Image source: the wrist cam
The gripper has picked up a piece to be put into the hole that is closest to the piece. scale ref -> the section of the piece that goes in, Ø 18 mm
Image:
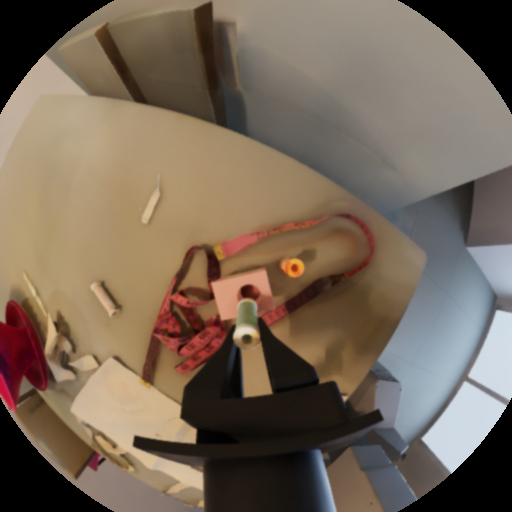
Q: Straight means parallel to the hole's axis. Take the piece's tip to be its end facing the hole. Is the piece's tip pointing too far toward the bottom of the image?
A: No
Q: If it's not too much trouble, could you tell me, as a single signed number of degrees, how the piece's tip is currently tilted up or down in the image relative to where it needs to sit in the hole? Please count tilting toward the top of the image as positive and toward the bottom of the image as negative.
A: +9°
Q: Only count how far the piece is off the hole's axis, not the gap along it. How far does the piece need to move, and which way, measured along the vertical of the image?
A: 7.5 mm toward the top
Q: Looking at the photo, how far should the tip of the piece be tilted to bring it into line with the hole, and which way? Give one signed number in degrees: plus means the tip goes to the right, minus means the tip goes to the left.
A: 3°
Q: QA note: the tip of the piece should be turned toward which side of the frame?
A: Right
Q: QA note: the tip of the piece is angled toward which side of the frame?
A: Left
